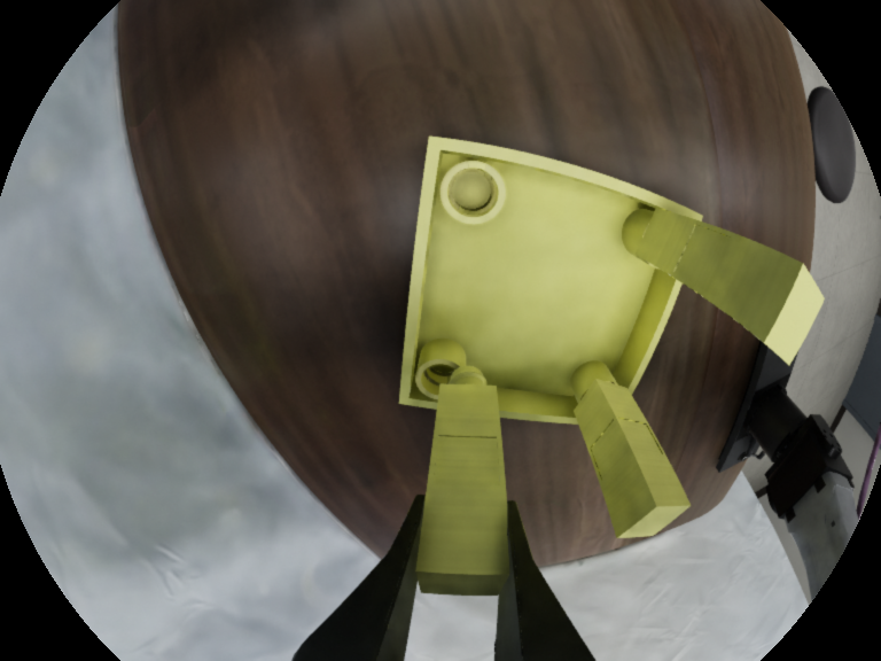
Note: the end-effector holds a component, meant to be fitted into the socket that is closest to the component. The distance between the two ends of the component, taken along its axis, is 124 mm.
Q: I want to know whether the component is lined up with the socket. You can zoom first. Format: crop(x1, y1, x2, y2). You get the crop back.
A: crop(380, 310, 530, 460)
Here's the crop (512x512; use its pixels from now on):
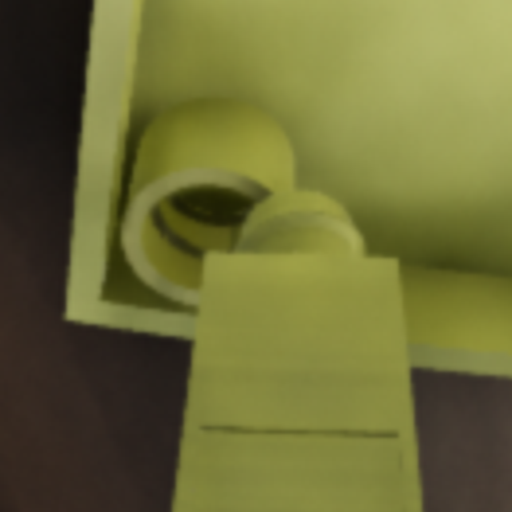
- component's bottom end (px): (297, 234)
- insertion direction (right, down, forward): [0.06, -0.47, 0.88]
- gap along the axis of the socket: 0.7 mm
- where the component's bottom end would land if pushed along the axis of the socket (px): (297, 232)

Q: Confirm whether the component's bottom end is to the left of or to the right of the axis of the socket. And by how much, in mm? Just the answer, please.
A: 16.3 mm right

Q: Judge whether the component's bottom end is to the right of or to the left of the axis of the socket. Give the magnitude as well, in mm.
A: 16.3 mm right

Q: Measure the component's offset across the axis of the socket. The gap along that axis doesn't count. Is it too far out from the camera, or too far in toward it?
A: Too far in toward the camera, 2.6 mm.

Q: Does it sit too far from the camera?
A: No.

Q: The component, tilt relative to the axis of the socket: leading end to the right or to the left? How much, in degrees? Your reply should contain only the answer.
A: 1° right
